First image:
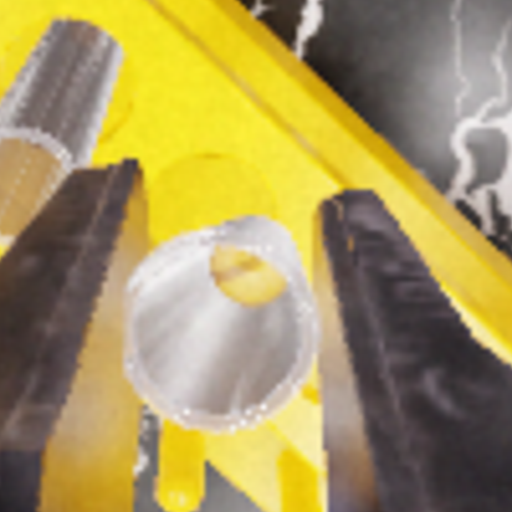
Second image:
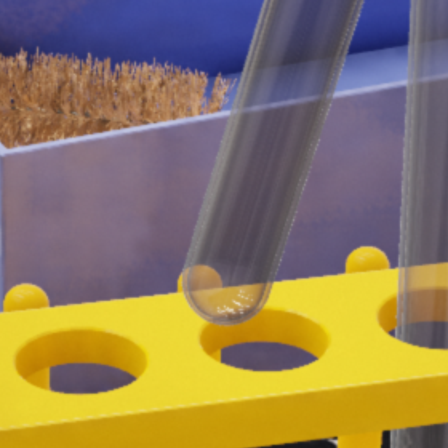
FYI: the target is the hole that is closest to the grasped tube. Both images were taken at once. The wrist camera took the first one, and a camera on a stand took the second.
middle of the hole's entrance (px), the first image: [209, 219]
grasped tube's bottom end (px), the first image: [252, 262]
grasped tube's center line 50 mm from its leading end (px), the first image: [245, 275]
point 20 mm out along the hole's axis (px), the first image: [207, 253]
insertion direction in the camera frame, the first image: [-0.03, -0.22, 0.98]
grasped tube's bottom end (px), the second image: [215, 316]
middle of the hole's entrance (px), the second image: [264, 338]
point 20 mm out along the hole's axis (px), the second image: [267, 234]
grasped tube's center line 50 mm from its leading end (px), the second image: [292, 68]
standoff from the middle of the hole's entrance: 5.9 mm
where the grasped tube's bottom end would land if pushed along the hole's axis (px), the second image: [215, 346]
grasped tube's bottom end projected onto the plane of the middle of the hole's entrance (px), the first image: [252, 252]

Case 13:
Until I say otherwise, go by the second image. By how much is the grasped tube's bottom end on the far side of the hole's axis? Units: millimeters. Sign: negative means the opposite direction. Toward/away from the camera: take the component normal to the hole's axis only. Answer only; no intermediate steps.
-3.3

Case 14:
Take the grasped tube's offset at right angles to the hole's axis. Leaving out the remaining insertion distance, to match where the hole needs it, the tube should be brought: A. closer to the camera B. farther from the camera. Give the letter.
B

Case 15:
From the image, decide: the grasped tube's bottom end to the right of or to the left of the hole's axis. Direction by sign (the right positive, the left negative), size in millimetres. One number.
-8.4

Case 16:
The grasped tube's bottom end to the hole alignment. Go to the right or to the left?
right

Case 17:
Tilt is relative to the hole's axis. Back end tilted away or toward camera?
toward

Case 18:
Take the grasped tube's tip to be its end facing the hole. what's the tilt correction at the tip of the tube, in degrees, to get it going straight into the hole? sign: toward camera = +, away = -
+5.7°

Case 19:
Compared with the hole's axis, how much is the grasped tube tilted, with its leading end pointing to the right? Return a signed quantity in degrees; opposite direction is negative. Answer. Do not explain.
-13.3

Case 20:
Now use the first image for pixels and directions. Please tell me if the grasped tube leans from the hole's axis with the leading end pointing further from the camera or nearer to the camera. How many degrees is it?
further, 14.4°

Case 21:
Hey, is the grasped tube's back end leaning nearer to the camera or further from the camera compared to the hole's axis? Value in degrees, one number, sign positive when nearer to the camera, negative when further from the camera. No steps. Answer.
14.4
